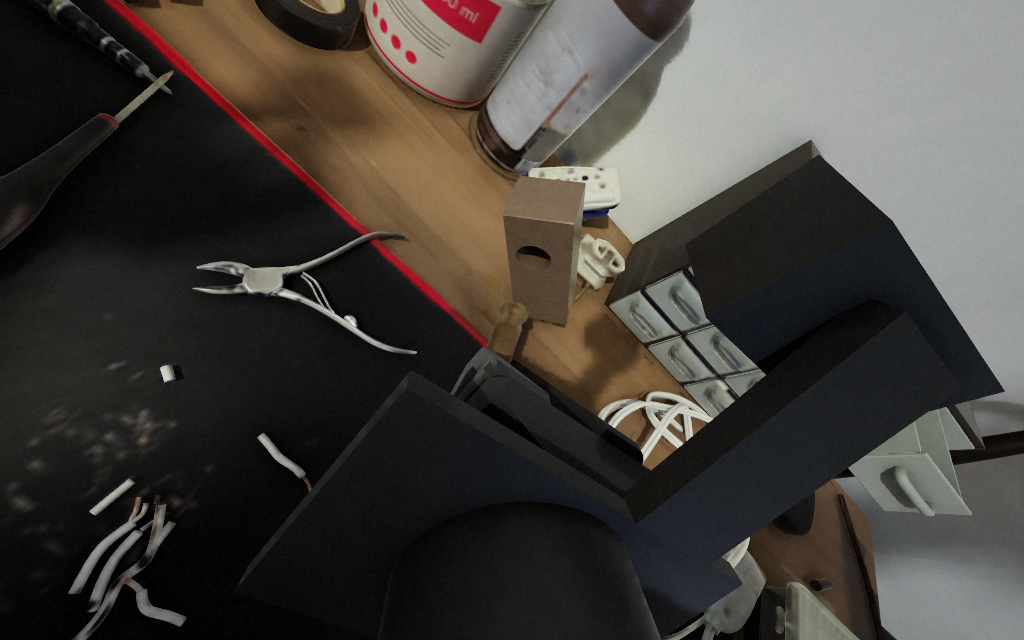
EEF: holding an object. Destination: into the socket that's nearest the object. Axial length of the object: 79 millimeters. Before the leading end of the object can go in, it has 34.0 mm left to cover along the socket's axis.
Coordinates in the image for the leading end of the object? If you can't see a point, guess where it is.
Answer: (515, 307)
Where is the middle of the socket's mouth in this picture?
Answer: (533, 258)
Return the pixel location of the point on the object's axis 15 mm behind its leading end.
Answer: (508, 331)
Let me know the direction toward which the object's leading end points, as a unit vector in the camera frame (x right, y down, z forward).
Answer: [0.27, -0.80, 0.54]
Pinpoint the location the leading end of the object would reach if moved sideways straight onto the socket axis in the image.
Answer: (517, 305)
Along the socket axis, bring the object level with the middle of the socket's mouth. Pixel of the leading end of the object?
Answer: (531, 261)
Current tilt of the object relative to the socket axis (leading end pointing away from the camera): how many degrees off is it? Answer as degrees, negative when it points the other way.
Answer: 1
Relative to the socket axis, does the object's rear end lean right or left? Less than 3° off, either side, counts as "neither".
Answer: neither
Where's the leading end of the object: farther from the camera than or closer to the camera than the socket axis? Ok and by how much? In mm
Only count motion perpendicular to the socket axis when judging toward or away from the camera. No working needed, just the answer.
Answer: 3 mm farther
